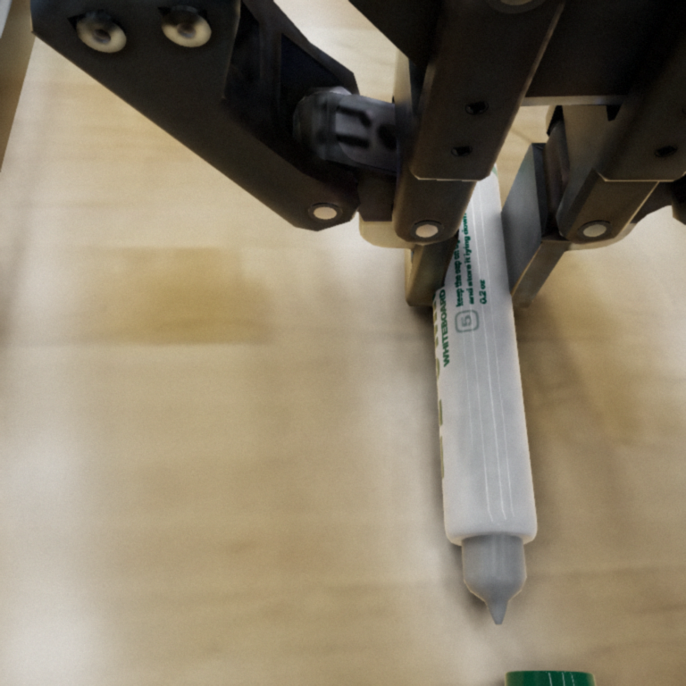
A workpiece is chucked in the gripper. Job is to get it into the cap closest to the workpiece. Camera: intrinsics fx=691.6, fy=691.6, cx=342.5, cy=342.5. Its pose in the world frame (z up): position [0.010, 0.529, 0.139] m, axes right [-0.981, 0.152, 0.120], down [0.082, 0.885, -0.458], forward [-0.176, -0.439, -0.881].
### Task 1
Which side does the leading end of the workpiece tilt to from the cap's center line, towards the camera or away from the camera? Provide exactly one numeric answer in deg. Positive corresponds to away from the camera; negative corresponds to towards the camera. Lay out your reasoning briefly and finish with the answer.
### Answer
Leading end at (498, 624)
50 mm back along its center line: (477, 375)
If it were straight, that would be at (479, 376)
The difference has a component of 1.4 px towards the camera
At about 1.95 px/mm, that's 1.4 / 1.95 = 0.7 mm
Its back end leans asin(0.7 / 50) = 1° that way, so its leading end points away from the camera
Answer: 1

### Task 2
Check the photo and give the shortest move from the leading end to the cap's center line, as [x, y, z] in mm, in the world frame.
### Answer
[-7.5, 1.3, 2.3]

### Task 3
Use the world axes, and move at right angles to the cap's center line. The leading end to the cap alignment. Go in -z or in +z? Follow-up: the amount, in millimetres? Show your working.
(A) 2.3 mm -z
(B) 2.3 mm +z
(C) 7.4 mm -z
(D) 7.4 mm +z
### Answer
Move right ≈ 7.9 mm, along [-0.92, 0.16, 0.35]
Move away from the camera ≈ 0.5 mm, along [-0.34, 0.06, -0.94]
z: 7.9 × 0.35 + 0.5 × -0.94 = 2.3 mm
Answer: B

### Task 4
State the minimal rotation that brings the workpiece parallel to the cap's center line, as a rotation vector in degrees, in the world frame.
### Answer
[1, 0, -1]
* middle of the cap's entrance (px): (548, 672)
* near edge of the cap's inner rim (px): (549, 670)
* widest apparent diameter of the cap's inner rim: 80 px
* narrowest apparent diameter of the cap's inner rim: 4 px
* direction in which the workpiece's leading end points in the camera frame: [-0.01, 0.89, -0.46]
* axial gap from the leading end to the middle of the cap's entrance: 7.8 mm
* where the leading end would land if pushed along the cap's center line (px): (502, 672)
